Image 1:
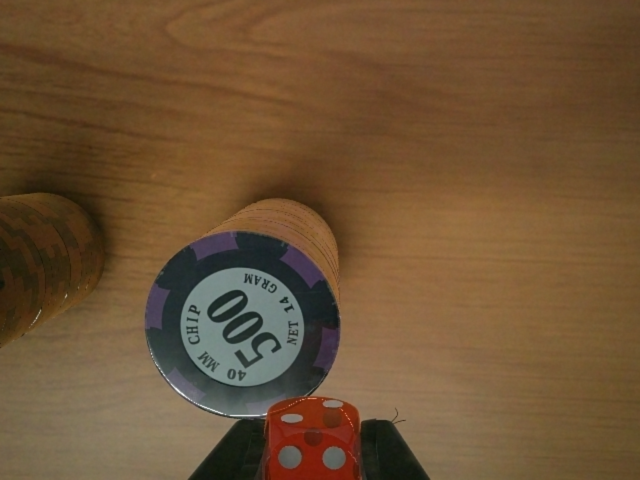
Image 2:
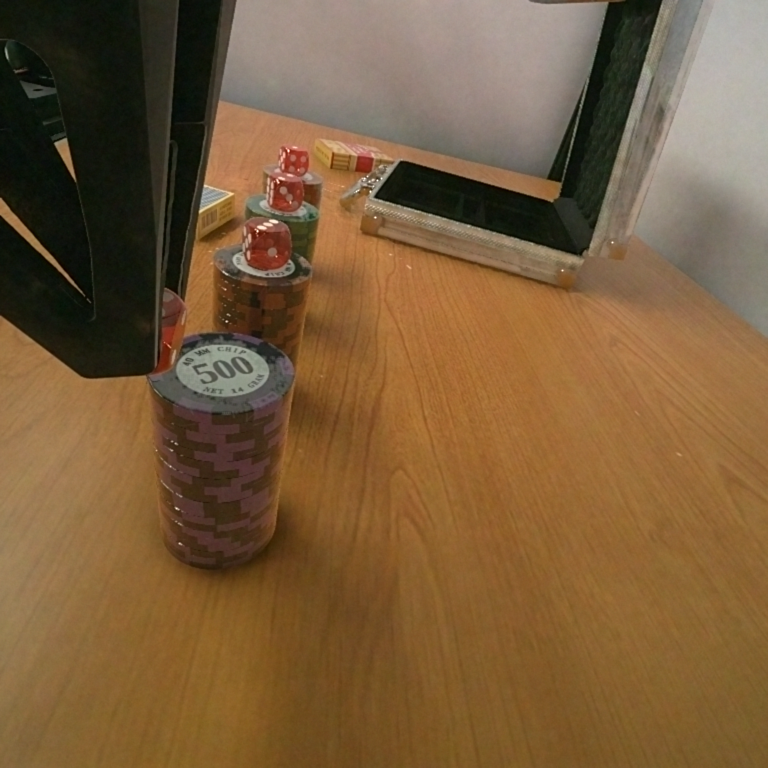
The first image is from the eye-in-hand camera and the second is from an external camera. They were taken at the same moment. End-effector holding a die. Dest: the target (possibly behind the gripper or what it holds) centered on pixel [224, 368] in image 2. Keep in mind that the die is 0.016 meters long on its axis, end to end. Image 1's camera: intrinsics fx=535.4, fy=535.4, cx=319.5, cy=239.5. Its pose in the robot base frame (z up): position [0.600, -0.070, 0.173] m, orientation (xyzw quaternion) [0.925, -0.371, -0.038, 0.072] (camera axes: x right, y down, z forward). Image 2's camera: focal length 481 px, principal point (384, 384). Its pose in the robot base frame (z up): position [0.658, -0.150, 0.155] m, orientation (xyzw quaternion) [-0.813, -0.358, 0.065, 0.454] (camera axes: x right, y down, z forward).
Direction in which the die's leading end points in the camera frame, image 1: [0.00, -0.05, 1.00]

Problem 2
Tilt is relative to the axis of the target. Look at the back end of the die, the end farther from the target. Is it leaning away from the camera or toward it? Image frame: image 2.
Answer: Toward it

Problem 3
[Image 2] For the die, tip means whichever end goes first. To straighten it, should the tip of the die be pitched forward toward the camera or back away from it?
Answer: The tip should be pitched forward toward the camera.
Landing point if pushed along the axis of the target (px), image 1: (315, 407)

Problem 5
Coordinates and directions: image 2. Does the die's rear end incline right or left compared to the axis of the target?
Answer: Right
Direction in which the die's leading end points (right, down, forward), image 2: [-0.33, 0.76, 0.56]
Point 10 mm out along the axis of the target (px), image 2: (225, 339)
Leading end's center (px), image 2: (141, 356)

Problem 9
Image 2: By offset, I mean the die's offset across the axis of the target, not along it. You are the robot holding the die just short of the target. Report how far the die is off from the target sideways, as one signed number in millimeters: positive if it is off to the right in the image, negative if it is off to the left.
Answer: -19.9 mm

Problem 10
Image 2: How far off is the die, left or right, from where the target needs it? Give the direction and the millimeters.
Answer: 19.9 mm left
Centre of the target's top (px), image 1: (242, 328)
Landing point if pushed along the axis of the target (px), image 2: (144, 393)
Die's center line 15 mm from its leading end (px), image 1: (311, 476)

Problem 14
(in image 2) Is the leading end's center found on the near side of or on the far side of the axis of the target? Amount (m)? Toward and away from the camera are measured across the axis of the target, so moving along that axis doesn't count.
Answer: Near side, 0.0104 m

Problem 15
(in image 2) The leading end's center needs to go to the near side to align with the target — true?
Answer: No
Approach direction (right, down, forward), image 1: [0.02, -0.16, 0.99]
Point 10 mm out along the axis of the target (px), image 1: (233, 345)
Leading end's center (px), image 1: (313, 436)

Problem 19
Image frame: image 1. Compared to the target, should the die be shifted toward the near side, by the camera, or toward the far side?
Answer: Toward the near side, 13.2 mm.

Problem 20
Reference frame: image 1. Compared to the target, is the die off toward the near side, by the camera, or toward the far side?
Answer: Toward the far side, 13.2 mm.
